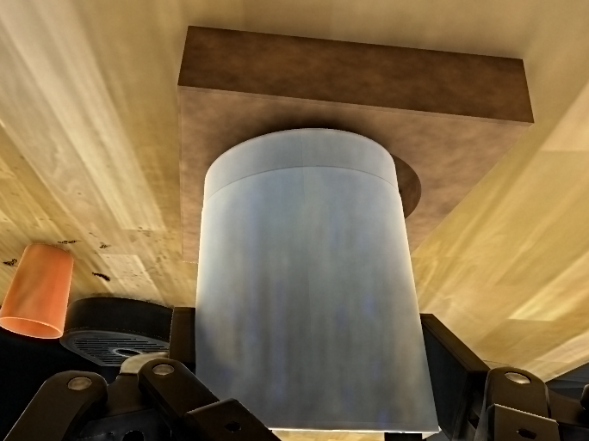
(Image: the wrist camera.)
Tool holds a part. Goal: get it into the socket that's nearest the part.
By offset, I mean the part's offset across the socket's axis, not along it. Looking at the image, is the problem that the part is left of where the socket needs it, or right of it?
It's left of it.

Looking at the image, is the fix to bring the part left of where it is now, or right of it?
The fix is to bring it right.

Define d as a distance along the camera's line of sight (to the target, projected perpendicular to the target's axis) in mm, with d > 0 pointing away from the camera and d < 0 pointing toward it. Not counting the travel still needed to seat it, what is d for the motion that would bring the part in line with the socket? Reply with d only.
21.2

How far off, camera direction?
21.2 mm too close to the camera.

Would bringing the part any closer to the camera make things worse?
Yes

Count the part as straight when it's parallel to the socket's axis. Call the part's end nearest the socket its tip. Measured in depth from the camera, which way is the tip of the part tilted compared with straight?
Toward the camera

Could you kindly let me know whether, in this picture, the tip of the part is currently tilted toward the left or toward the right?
The tip is tilted toward the left.

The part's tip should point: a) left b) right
b
